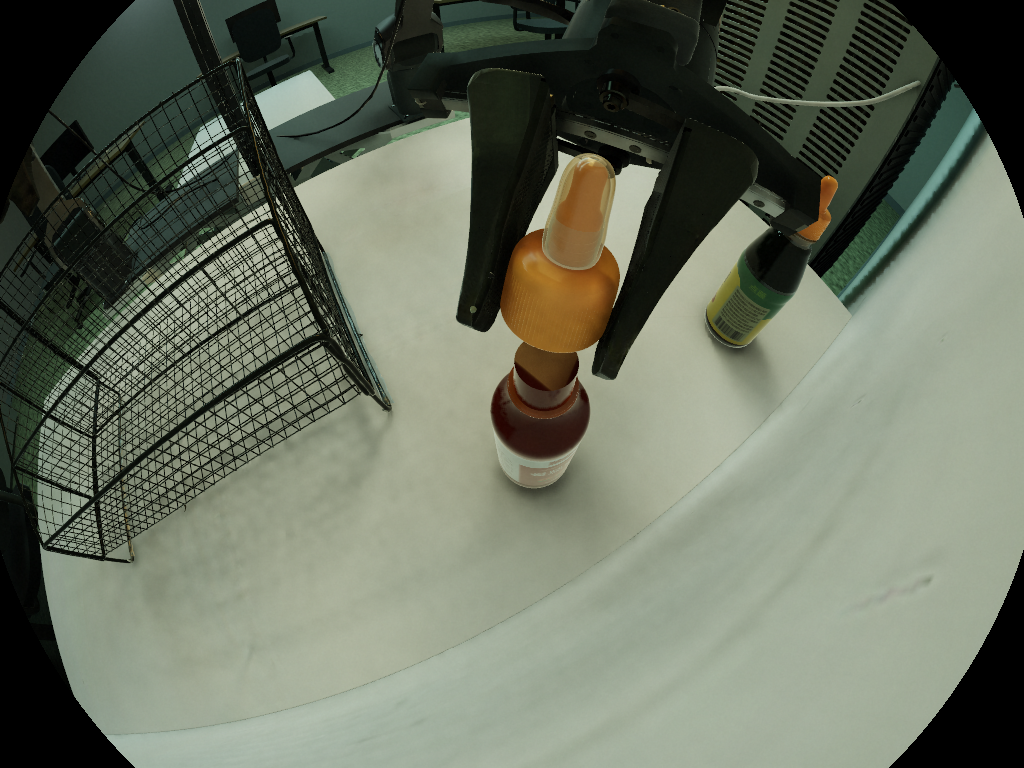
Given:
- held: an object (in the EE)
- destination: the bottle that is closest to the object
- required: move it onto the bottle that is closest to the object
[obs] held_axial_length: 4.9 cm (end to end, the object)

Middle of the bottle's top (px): (546, 361)
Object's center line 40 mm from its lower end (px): (586, 195)
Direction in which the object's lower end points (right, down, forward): [-0.11, 0.52, 0.85]
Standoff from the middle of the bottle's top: 32.5 mm
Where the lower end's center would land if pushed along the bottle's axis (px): (546, 361)
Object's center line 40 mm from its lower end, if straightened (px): (568, 203)
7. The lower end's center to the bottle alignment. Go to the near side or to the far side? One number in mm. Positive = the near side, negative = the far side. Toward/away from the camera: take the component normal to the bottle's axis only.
-0.1
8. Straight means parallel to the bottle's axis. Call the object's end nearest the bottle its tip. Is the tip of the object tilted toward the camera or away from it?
toward
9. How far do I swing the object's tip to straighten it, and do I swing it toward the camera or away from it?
7°, away from the camera
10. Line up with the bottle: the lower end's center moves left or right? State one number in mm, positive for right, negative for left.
0.0
